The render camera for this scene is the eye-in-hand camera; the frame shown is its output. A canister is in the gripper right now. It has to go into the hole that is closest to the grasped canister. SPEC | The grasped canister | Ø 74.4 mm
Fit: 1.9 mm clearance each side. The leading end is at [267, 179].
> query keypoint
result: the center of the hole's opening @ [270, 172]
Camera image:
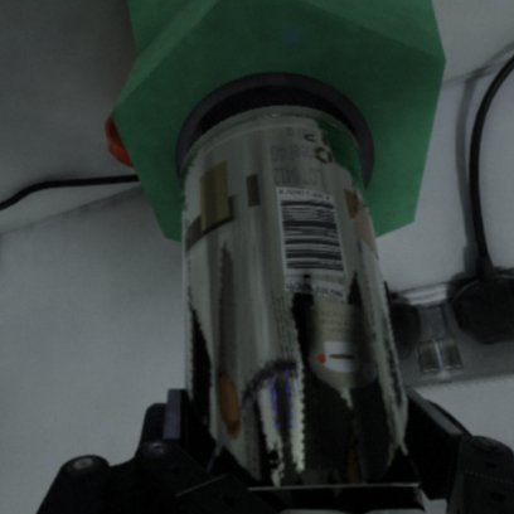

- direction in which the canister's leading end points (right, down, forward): [-0.03, -0.93, 0.36]
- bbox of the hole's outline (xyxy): [185, 86, 361, 234]
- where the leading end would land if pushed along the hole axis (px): [270, 157]
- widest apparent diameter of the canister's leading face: 182 px
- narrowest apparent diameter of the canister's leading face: 122 px
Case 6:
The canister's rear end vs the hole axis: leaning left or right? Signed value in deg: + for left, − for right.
-11
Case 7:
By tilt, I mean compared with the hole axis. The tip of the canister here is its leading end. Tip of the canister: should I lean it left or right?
Right.
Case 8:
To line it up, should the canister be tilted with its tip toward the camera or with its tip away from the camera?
Tilt it 10° with its tip away from the camera.
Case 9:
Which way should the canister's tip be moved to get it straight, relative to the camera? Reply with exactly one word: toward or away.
away
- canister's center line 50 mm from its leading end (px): [278, 284]
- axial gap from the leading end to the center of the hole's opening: 14.7 mm
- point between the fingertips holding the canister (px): [279, 401]
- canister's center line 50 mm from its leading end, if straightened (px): [255, 270]
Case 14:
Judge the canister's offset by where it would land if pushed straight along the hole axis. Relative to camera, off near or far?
Near
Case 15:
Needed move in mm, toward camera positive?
-7.7 mm
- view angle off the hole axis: 38°
